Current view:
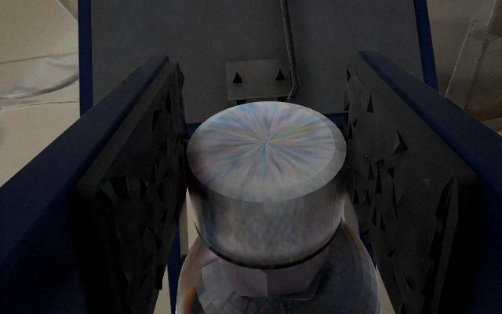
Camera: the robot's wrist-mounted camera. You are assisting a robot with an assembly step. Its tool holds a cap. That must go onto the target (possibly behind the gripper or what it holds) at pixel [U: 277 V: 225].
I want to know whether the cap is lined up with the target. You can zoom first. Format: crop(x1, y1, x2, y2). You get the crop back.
crop(70, 64, 320, 314)
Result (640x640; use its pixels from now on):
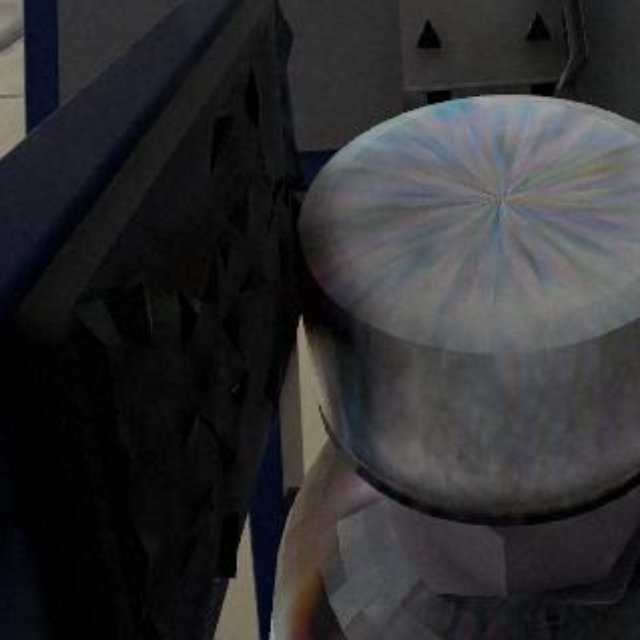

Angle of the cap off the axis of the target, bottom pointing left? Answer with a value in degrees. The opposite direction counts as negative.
-1

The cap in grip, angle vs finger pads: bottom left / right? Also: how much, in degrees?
right, 1°

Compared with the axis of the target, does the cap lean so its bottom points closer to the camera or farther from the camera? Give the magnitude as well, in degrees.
closer, 11°

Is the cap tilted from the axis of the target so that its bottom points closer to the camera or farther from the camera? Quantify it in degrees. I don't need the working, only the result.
closer, 11°

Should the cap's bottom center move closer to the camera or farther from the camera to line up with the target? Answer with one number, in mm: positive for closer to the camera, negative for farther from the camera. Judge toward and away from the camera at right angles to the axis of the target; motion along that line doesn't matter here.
-6.1

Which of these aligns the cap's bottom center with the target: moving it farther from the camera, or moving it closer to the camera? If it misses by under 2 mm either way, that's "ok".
farther

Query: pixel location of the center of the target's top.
[530, 413]

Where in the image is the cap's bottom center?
[505, 368]

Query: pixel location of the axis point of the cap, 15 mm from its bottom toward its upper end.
[499, 233]

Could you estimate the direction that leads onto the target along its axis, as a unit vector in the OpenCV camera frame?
[0.04, 0.62, 0.78]

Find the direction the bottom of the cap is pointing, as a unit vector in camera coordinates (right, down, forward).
[0.05, 0.76, 0.64]

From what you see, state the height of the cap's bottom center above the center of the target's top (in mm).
18.1 mm

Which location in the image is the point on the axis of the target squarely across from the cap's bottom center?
[530, 309]

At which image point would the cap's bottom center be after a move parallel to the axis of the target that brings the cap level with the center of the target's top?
[507, 468]
